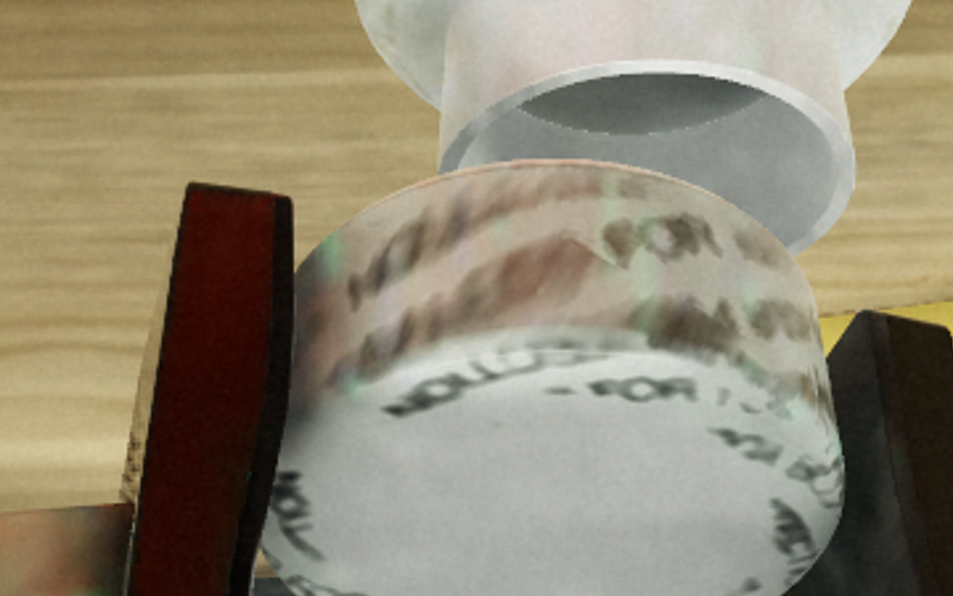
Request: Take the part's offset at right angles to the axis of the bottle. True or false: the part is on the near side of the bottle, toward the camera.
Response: False
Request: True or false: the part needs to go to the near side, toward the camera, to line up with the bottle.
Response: True
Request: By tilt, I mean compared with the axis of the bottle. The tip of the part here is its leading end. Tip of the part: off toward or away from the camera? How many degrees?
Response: Away, 9°
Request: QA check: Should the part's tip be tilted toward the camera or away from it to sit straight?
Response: The tip should be tilted 9° toward the camera.
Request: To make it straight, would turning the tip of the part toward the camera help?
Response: Yes
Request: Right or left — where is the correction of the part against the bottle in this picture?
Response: Right
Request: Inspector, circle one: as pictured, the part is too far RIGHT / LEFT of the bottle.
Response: Left
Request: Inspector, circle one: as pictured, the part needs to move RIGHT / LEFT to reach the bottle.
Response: Right
